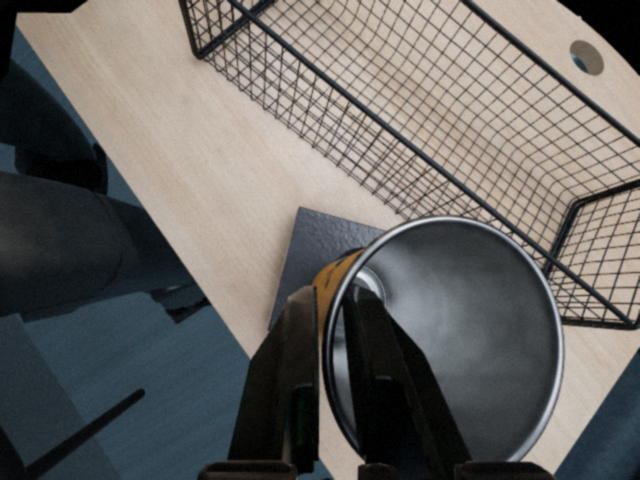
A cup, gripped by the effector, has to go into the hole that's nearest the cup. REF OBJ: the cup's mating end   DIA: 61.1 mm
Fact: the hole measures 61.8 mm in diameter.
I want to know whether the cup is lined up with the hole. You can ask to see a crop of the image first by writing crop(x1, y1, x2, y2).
crop(200, 150, 520, 470)
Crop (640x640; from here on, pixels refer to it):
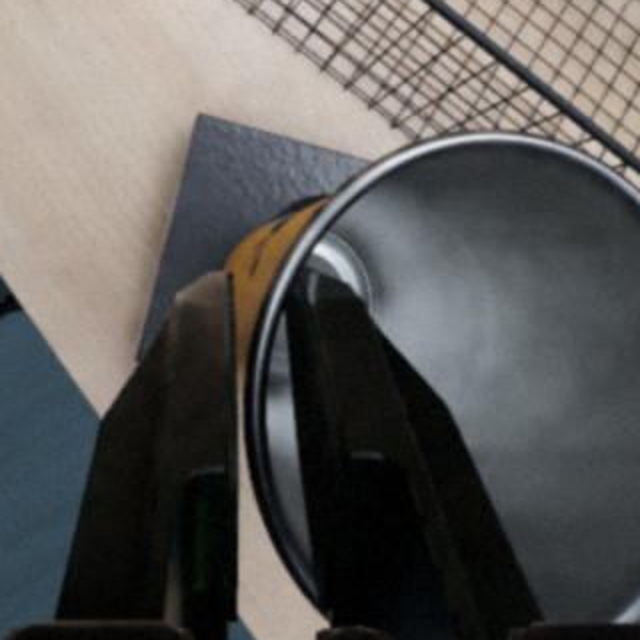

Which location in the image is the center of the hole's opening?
[333, 277]

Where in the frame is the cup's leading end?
[297, 302]

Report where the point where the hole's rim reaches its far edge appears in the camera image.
[409, 269]

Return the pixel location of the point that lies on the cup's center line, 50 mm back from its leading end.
[353, 327]

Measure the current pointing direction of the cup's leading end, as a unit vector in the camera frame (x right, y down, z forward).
[-0.20, 0.08, 0.98]

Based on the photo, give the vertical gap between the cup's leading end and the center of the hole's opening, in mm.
4.0 mm

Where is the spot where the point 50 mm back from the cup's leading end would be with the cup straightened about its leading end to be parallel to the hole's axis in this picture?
[353, 300]

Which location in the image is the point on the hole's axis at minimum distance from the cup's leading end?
[337, 276]

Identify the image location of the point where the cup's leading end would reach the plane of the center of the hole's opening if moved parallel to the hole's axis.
[294, 303]

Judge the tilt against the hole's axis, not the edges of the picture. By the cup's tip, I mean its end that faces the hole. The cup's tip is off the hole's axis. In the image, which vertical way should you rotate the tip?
Down

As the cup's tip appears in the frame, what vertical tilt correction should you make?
Tip tilted down

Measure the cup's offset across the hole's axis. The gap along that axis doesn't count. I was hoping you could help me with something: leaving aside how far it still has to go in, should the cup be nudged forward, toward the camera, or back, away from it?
back

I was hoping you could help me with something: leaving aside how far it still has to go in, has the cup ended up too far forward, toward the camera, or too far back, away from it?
forward

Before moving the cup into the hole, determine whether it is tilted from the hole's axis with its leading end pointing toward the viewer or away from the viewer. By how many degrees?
away, 1°

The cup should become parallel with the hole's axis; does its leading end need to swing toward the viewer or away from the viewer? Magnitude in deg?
toward, 1°

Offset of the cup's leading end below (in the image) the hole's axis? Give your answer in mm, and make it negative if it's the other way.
+7.5

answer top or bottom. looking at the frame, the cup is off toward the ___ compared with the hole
bottom

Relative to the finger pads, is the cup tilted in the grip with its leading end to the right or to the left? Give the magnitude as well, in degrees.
left, 10°
